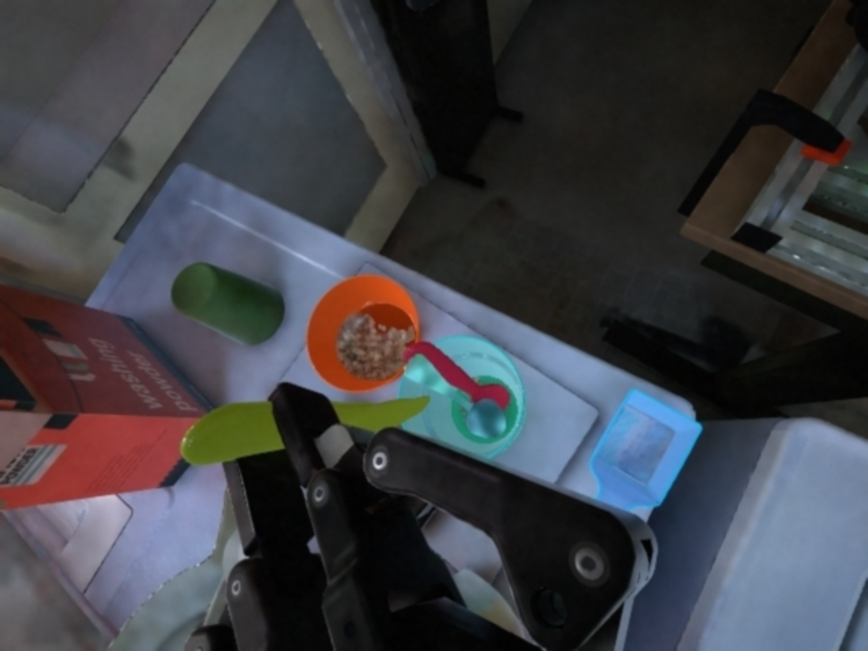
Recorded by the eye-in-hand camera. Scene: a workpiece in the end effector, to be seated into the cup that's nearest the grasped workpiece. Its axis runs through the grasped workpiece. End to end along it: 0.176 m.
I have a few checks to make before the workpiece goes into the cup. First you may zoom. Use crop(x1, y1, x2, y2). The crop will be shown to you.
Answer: crop(260, 230, 590, 560)
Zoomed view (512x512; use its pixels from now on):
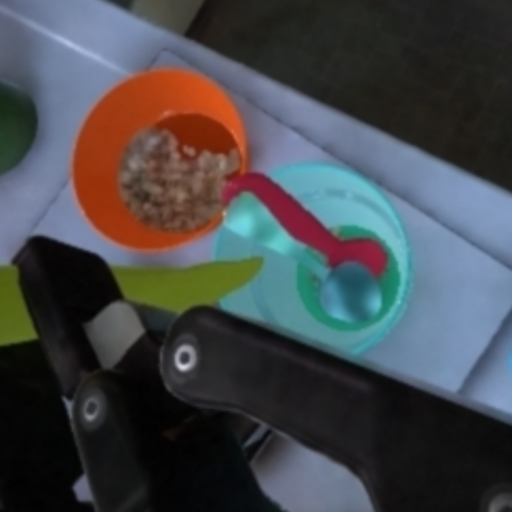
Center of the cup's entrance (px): (307, 260)
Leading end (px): (257, 273)
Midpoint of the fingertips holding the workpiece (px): (22, 298)
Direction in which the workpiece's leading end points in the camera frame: [0.33, 0.15, 0.93]
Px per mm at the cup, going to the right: 2.3
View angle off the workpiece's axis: 20.4°
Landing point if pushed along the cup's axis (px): (261, 274)
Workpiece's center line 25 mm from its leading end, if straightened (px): (240, 269)

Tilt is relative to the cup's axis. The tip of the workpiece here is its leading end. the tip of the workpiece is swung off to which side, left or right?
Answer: right

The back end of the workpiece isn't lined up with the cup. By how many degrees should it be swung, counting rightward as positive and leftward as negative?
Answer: +5.2°

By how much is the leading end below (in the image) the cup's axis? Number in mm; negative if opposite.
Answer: 5.4

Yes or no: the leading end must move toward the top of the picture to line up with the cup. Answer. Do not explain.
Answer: Yes

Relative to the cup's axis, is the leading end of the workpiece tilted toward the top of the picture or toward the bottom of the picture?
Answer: Up
